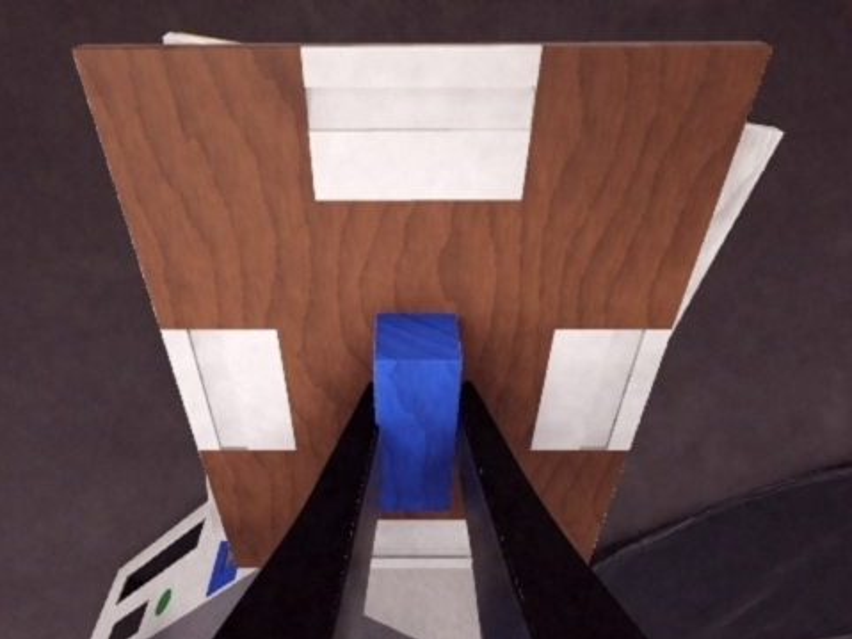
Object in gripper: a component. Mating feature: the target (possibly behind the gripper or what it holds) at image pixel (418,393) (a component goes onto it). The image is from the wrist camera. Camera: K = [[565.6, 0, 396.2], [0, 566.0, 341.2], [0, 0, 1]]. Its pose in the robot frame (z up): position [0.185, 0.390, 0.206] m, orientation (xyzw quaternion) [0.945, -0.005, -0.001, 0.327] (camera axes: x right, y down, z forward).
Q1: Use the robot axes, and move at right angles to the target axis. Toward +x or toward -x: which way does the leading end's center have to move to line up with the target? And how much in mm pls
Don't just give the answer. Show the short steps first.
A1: Move to the right ≈ 1.0 mm, along [1.00, 0.04, 0.00]
Move further from the camera ≈ 6.2 mm, along [0.04, -1.00, 0.00]
x: 1.0 × 1.0 + 6.2 × 0.04 = 1.2 mm
Answer: 1.2 mm +x
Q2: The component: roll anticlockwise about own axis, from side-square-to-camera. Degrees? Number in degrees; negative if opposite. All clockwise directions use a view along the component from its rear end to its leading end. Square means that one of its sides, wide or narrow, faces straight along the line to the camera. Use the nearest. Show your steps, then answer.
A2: Across its leading end, its midline runs from [185, 383] to [643, 383]
Square to the camera, that would run from [187, 389] to [645, 376]
So it's rolled about 2° clockwise
Answer: -2
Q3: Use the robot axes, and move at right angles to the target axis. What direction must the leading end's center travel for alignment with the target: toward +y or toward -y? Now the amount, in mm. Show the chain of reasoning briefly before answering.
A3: Move to the right ≈ 1.0 mm, along [1.00, 0.04, 0.00]
Move further from the camera ≈ 6.2 mm, along [0.04, -1.00, 0.00]
y: 1.0 × 0.04 + 6.2 × -1.0 = -6.2 mm
Answer: 6.2 mm -y
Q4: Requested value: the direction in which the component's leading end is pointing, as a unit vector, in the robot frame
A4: [0.01, -0.02, -1.00]
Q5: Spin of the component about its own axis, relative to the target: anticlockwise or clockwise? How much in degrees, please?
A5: 8° anticlockwise
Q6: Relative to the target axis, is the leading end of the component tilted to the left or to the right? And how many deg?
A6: 0°
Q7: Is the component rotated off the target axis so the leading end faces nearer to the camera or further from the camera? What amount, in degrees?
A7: 1° further
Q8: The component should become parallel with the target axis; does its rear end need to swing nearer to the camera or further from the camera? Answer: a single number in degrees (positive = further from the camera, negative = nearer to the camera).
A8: 1
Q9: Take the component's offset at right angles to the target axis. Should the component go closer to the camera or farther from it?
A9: Farther
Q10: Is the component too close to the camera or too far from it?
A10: Too close
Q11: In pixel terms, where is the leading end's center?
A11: [413, 383]
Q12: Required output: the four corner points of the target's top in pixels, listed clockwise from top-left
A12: [159, 32], [788, 130], [542, 567], [211, 541]
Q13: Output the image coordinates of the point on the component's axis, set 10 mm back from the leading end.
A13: [414, 414]
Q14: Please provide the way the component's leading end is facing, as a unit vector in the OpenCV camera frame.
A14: [0.00, -0.60, 0.80]
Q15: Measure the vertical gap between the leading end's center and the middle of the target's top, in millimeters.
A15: 3.0
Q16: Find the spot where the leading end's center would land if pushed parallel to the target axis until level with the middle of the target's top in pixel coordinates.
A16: [413, 374]
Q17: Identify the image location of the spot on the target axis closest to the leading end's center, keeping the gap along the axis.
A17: [418, 402]
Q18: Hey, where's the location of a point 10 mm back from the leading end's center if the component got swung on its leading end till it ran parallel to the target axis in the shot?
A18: [415, 414]
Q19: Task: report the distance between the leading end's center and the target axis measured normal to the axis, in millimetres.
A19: 6.3
